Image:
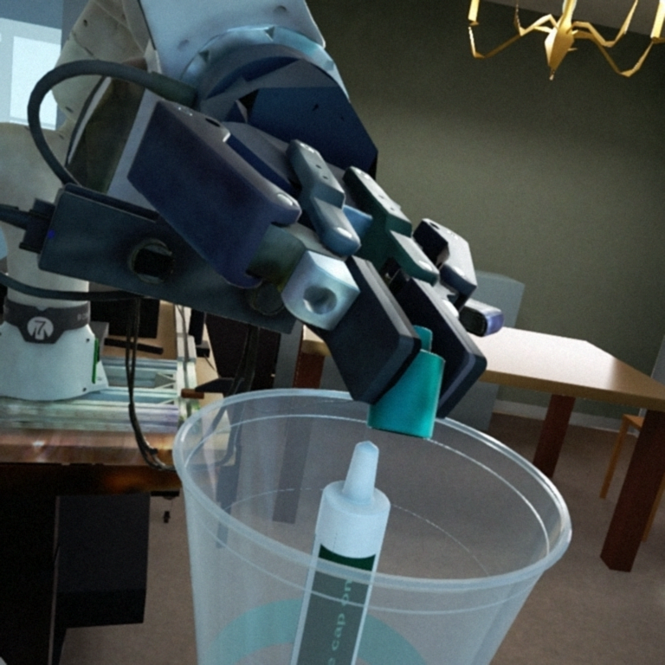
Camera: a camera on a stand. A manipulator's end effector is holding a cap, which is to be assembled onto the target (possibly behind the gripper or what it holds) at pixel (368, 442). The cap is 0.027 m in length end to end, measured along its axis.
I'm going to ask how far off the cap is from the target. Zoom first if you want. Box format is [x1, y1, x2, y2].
[300, 310, 460, 470]
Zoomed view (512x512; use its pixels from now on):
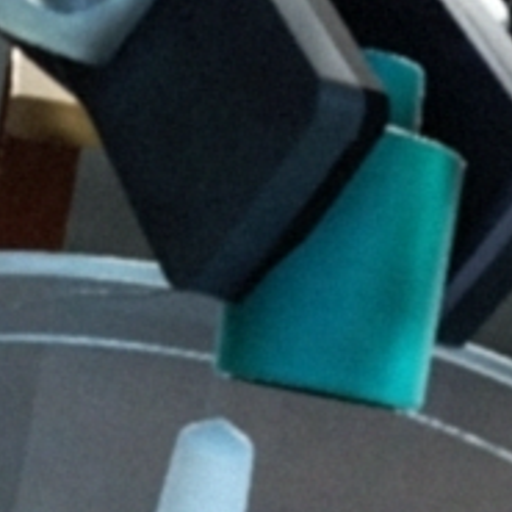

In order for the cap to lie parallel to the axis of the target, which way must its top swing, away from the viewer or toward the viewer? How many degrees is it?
23° toward

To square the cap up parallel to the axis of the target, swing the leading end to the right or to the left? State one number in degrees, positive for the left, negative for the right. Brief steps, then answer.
Leading end at (315, 394)
10 mm back along its center line: (333, 270)
If it were straight, that would be at (340, 276)
The difference has a component of 7.1 px to the left
At about 12.75 px/mm, that's 7.1 / 12.75 = 0.6 mm
Its top leans asin(0.6 / 10) = 3° that way, so its leading end points to the right
So: 3

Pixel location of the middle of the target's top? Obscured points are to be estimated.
(219, 424)

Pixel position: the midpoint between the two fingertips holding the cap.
(392, 235)

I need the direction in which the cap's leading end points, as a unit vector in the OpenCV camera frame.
[-0.17, 0.97, -0.18]

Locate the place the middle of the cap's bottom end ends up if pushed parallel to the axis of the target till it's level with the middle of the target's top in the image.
(304, 444)
